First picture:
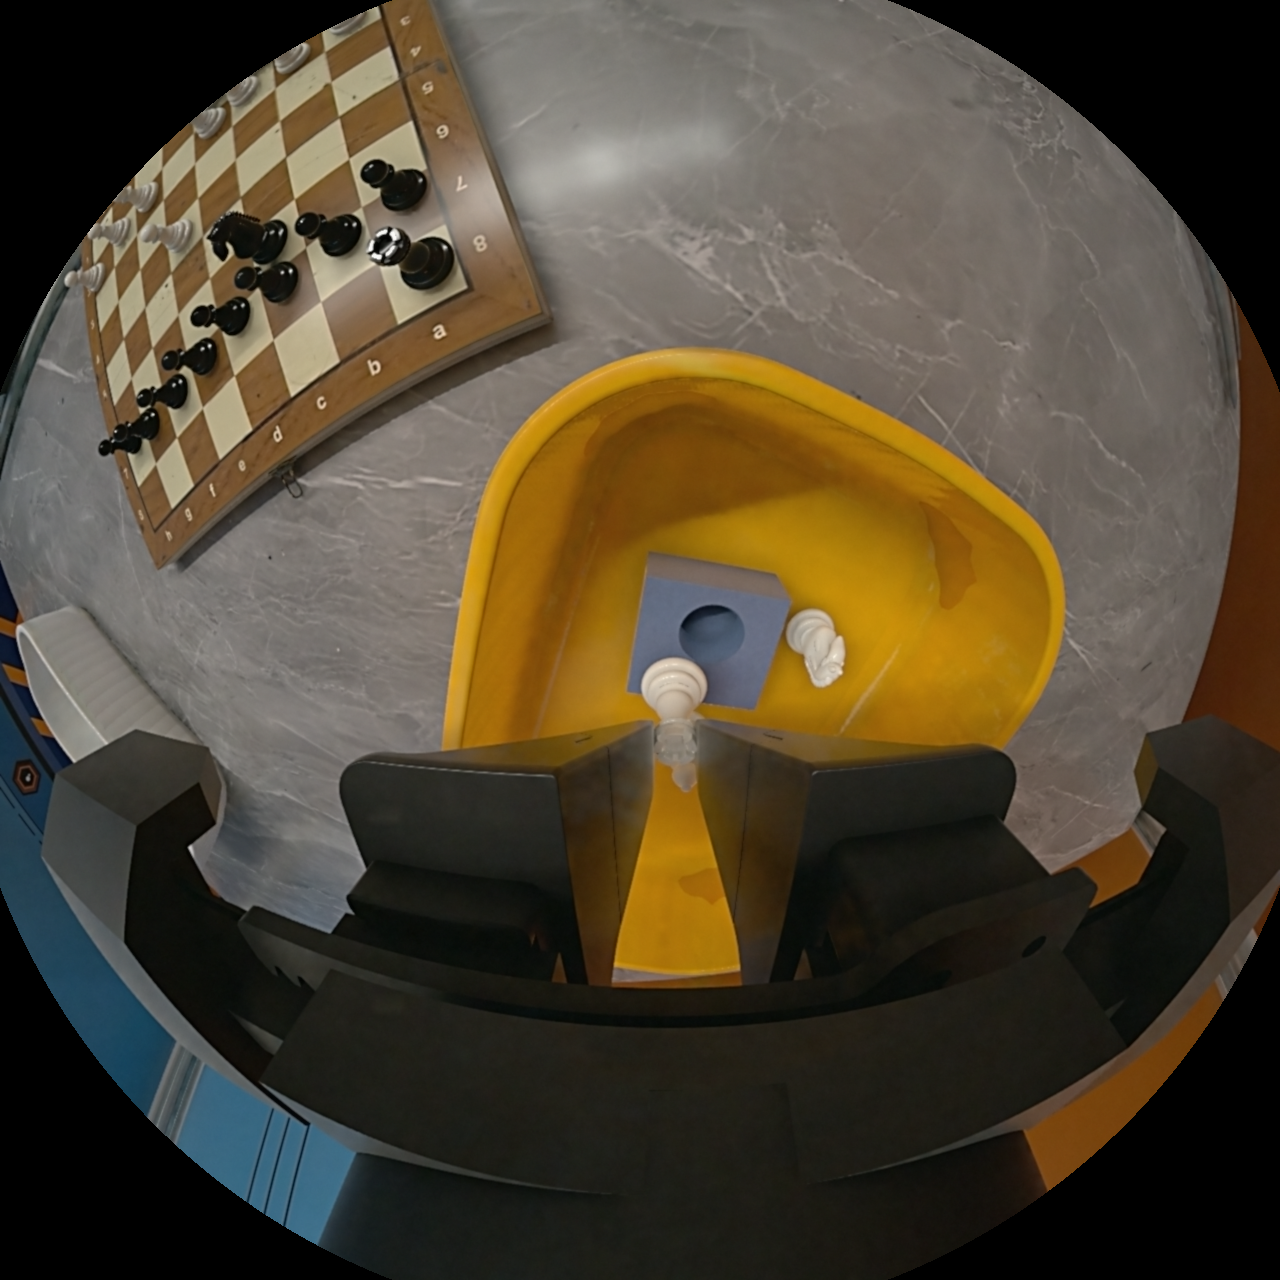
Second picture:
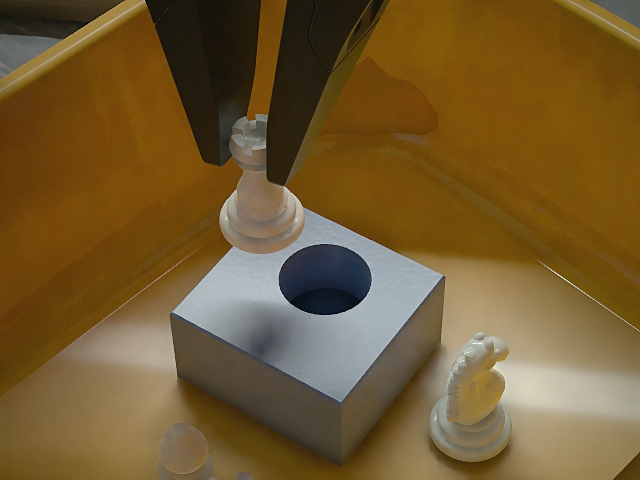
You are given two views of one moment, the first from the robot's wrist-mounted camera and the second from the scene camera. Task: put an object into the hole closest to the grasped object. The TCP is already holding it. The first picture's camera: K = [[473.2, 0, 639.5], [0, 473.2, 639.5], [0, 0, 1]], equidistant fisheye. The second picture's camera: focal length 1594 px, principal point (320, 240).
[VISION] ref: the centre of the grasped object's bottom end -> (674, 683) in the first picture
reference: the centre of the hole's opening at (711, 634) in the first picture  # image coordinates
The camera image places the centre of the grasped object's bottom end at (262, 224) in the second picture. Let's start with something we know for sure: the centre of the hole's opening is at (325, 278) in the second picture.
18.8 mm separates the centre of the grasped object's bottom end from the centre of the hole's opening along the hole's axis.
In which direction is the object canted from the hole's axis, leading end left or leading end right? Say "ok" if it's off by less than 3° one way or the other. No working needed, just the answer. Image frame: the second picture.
ok
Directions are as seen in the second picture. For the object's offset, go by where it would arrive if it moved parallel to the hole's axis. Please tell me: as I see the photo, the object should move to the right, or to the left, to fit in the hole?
To the right
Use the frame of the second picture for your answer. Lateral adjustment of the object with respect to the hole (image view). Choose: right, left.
Right
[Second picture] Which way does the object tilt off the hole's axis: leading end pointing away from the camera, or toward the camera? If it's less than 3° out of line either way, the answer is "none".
none
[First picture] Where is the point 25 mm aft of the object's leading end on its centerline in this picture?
(675, 741)
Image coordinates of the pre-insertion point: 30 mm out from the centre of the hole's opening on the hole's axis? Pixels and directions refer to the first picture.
(721, 690)
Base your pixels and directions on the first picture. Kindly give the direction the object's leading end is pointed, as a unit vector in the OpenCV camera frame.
[0.05, -0.49, 0.87]
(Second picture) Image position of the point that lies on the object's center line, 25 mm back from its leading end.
(257, 142)
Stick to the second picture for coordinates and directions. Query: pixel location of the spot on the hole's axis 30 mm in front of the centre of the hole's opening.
(323, 187)
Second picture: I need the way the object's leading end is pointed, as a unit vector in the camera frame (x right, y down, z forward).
[0.02, 0.66, 0.75]
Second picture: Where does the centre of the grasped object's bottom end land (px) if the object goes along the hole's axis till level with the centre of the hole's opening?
(265, 280)
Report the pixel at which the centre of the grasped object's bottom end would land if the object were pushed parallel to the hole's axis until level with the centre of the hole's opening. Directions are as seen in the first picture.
(673, 650)
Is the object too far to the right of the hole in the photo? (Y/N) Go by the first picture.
N
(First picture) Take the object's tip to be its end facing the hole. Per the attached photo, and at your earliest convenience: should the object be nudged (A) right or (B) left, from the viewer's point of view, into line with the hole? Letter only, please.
A
